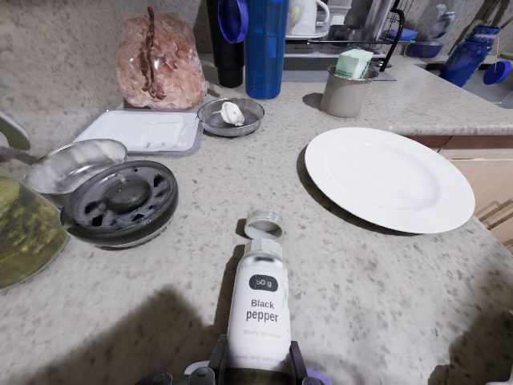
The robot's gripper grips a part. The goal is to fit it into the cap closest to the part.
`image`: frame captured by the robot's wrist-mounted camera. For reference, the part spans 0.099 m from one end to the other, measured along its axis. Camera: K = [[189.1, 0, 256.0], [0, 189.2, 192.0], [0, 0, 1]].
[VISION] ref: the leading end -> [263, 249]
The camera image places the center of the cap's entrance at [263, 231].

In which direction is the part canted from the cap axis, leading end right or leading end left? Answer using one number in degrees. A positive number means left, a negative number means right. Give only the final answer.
1

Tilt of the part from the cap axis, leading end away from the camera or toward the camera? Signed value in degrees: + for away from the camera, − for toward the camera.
4
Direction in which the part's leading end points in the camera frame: [0.07, -0.65, 0.76]
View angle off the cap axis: 56 degrees
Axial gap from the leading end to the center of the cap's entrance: 20.8 mm
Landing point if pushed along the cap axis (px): [264, 231]
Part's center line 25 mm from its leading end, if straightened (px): [261, 274]
